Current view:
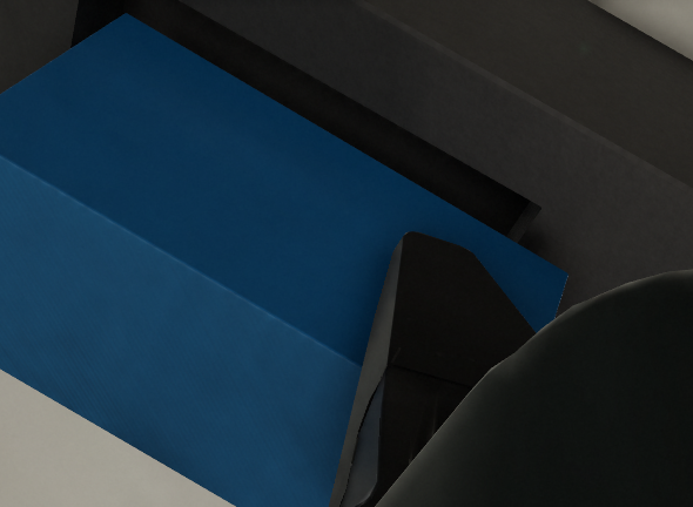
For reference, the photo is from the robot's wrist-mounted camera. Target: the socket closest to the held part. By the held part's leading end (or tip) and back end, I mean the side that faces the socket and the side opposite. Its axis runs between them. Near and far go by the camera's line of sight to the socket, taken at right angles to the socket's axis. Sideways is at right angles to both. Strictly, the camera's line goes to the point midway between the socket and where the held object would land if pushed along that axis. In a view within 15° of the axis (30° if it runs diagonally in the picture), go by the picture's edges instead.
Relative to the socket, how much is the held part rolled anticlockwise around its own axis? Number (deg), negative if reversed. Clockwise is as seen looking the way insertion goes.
-0.5
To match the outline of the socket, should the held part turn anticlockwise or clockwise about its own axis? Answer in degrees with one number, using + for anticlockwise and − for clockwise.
0.5
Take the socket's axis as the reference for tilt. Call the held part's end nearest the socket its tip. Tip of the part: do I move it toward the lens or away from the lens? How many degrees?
Toward the lens, 3.2°
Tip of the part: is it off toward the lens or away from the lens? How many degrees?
Away from the lens, 3.2°
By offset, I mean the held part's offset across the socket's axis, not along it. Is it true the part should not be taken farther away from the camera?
Yes
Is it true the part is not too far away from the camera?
No
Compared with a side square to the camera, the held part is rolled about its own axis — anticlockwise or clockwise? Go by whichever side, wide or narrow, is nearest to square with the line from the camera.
anticlockwise
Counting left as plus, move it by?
10 mm
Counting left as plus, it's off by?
-10 mm
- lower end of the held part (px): (306, 229)
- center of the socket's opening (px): (278, 170)
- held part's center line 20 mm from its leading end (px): (254, 298)
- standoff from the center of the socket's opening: 6 mm
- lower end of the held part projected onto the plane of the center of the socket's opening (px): (319, 209)
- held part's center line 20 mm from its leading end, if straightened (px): (253, 304)
